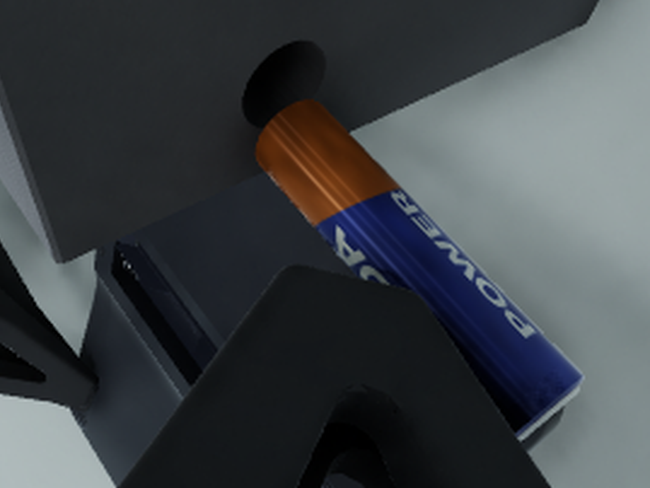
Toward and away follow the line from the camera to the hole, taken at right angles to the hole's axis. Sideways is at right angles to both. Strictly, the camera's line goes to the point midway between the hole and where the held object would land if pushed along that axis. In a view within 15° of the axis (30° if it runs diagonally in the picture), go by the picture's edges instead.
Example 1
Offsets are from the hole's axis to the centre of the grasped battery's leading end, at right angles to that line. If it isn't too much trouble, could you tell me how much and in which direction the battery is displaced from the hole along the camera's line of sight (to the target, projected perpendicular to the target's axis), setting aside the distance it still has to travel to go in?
5.6 mm away from the camera

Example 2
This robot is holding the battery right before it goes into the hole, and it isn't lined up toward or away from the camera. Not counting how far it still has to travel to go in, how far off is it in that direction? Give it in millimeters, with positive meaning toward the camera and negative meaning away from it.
-5.6 mm

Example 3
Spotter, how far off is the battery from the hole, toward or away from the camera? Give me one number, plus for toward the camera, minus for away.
-5.6 mm

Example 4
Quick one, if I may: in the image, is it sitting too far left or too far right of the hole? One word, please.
left

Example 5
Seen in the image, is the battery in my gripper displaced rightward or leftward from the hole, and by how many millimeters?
Leftward, 3.4 mm
